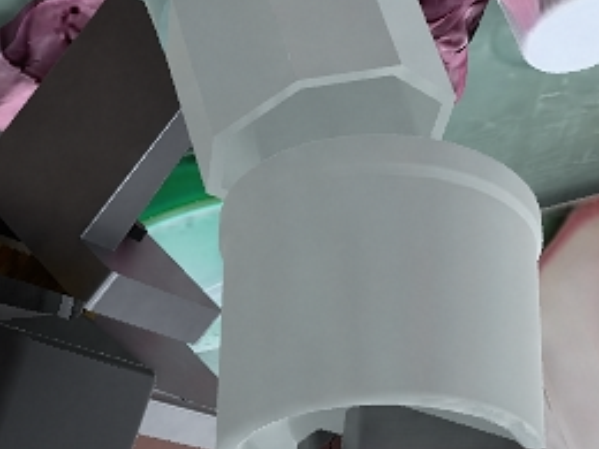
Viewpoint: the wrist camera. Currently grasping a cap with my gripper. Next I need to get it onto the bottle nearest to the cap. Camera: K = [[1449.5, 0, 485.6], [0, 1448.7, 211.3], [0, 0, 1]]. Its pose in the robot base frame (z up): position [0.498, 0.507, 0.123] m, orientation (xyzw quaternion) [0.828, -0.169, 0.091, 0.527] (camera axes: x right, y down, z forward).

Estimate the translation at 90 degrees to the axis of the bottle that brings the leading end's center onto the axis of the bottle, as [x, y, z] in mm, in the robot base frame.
[-1.8, 4.6, 0.0]

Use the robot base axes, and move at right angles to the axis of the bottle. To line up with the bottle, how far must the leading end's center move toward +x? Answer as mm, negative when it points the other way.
-2

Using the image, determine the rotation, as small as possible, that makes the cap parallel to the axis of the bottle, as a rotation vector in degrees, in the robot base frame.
[8, 16, 0]

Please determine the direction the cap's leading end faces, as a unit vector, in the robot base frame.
[0.27, -0.13, -0.95]

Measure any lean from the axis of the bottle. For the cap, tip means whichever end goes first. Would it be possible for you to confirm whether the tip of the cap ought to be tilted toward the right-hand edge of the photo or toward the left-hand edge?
It ought to be tilted toward the left-hand edge.

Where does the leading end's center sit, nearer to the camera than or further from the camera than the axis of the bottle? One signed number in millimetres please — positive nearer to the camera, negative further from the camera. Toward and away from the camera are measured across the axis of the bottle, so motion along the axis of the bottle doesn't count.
-4

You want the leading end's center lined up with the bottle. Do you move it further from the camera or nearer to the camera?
Nearer

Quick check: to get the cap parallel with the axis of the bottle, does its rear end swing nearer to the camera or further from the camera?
Further

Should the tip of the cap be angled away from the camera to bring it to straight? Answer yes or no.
no
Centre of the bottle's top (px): (332, 145)
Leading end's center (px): (381, 214)
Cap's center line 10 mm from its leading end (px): (381, 304)
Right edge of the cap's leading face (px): (539, 200)
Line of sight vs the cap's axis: 59°
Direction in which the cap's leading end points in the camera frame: [-0.04, -0.85, 0.52]
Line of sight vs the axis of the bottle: 60°
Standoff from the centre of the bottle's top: 7 mm
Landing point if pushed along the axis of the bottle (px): (361, 158)
